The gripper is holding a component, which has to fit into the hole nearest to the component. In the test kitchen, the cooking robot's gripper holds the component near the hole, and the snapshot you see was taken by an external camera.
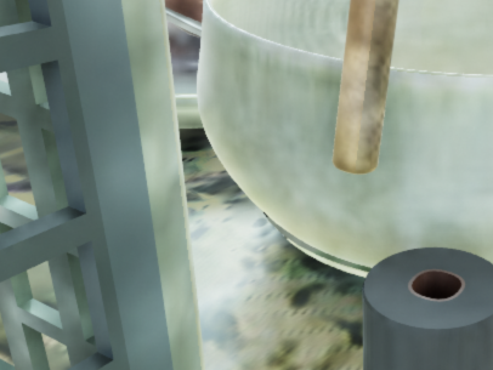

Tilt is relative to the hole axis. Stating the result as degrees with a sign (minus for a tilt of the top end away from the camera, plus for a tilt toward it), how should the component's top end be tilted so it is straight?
+10°

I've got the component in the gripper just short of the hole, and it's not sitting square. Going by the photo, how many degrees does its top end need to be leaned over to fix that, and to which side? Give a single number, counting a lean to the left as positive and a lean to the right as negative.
7°

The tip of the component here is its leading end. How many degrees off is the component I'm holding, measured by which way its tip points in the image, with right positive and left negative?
-7°

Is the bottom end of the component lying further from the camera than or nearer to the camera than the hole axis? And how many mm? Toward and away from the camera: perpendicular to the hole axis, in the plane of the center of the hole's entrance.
5.3 mm nearer

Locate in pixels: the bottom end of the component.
(354, 169)

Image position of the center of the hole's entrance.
(436, 284)

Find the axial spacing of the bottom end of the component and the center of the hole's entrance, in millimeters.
20.7

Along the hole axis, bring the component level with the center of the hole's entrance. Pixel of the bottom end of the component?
(356, 307)

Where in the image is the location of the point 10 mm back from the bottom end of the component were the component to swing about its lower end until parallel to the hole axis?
(353, 92)
